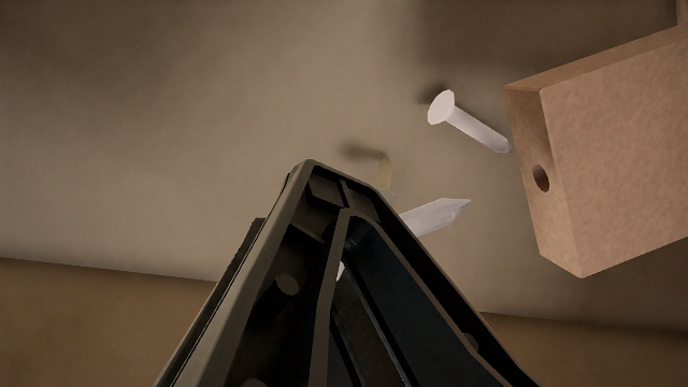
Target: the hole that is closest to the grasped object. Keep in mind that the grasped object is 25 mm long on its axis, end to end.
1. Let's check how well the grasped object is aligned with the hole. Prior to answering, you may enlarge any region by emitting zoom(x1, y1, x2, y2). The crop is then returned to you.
zoom(350, 30, 620, 300)
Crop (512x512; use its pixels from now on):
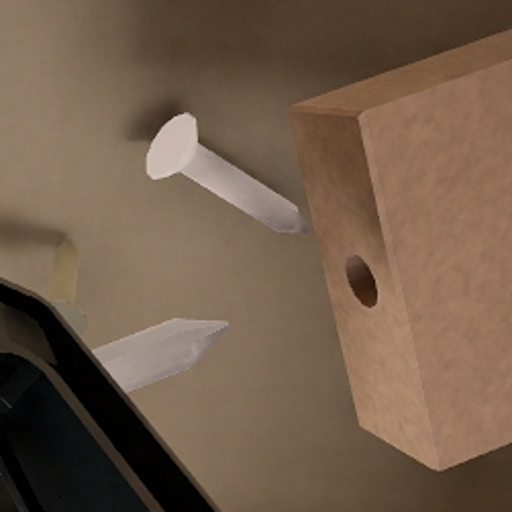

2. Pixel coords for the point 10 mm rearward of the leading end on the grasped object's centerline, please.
[120, 367]

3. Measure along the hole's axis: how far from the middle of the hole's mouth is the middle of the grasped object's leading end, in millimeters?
13.3 mm

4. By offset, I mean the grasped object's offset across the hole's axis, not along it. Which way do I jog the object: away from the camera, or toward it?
away

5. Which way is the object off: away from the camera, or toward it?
toward

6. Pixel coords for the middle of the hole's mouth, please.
[361, 280]

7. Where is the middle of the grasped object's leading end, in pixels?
[227, 325]

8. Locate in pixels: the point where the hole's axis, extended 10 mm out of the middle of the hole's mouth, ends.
[258, 319]

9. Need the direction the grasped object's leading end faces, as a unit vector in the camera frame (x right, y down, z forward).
[0.93, -0.35, 0.11]
